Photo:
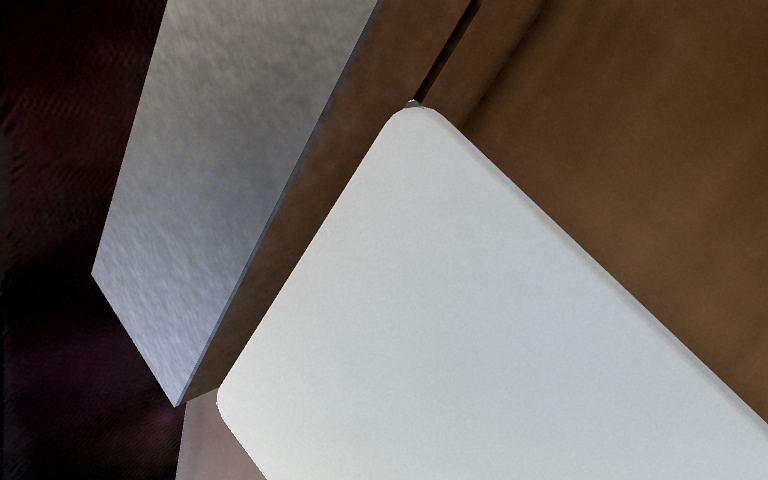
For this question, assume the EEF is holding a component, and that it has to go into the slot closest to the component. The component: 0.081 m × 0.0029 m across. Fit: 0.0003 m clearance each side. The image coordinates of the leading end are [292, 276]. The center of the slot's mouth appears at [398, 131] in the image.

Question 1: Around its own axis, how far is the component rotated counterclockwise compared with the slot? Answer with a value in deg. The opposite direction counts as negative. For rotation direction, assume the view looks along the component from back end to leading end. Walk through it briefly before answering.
Across its leading end, its midline runs from [219, 391] to [399, 106]
Matched to the slot, that would run from [225, 388] to [393, 107]
So it's rolled about 3° clockwise
So: -3
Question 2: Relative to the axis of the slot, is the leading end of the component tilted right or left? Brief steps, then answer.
Leading end at [292, 276]
30 mm back along its center line: [405, 409]
If it were straight, that would be at [399, 414]
The difference has a component of 6.2 px right
At about 6.25 px/mm, that's 6.2 / 6.25 = 1.0 mm
Its back end leans asin(1.0 / 30) = 2° that way, so its leading end points left
So: Left
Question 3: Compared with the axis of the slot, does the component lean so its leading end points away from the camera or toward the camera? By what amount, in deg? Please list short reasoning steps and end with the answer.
If it were straight, the component would be seen about 67° from end-on
It's seen about 70° from end-on
Its back end leans 70 - 67 = 3° away from the camera, so its leading end points toward the camera
So: Toward, 3°
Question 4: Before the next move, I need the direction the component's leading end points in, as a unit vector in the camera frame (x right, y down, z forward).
[-0.65, -0.70, 0.28]
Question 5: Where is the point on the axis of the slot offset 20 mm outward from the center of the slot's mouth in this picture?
[471, 207]
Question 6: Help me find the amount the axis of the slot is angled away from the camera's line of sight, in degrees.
64°
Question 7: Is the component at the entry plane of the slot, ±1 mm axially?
No
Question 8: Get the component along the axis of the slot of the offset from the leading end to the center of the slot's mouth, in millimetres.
8.6 mm
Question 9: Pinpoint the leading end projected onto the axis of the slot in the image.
[428, 163]
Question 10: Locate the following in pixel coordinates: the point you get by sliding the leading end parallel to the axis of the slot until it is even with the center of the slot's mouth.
[265, 241]
